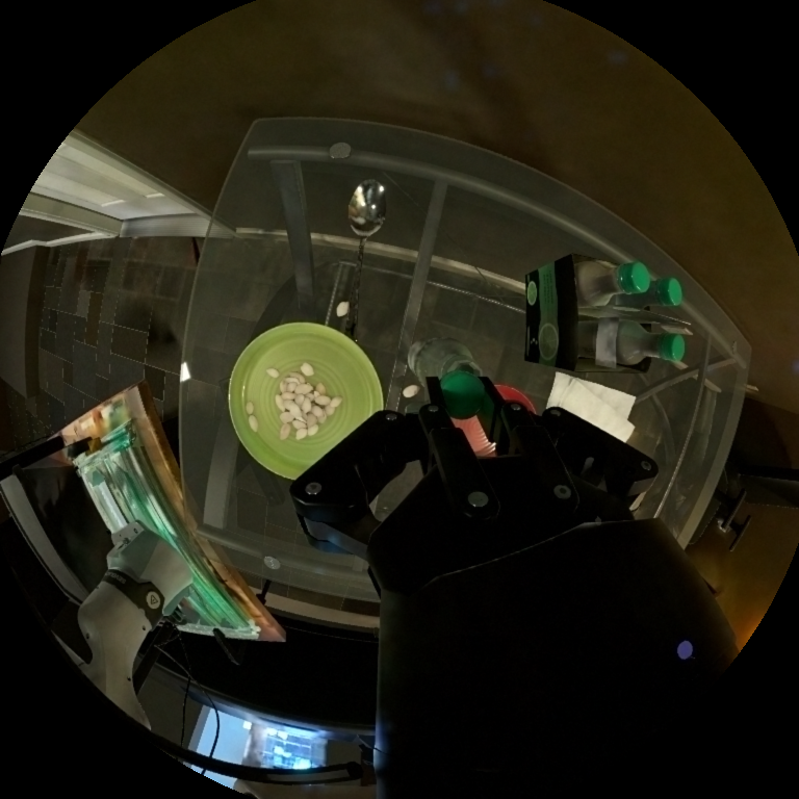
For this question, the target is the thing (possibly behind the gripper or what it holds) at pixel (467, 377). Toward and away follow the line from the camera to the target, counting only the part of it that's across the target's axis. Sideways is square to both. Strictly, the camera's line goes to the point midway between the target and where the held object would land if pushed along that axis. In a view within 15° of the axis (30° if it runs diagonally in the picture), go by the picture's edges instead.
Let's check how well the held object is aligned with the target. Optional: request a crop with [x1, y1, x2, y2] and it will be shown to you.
[390, 330, 500, 440]
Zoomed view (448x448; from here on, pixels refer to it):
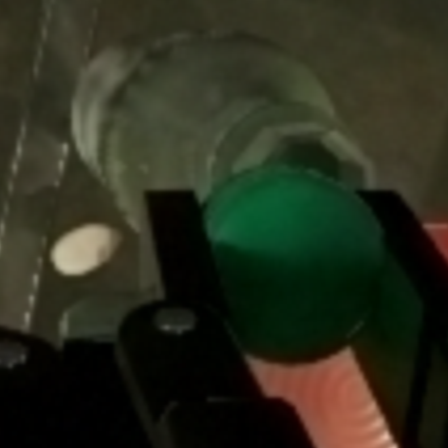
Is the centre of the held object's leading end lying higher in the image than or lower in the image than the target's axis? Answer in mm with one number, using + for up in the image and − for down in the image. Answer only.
-10.2
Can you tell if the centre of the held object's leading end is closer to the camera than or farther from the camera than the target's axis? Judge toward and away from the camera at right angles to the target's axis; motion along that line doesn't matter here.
Closer
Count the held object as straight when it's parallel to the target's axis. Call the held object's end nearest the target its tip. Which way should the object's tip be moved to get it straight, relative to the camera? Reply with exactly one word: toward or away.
toward
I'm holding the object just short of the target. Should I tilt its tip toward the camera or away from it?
Toward the camera.
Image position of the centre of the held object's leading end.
(274, 252)
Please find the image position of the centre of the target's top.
(315, 195)
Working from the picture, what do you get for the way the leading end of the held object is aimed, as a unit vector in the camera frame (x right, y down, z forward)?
[0.01, -0.18, 0.98]
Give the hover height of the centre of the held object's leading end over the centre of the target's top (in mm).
10.0
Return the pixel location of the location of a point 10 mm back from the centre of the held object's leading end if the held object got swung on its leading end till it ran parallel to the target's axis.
(292, 266)
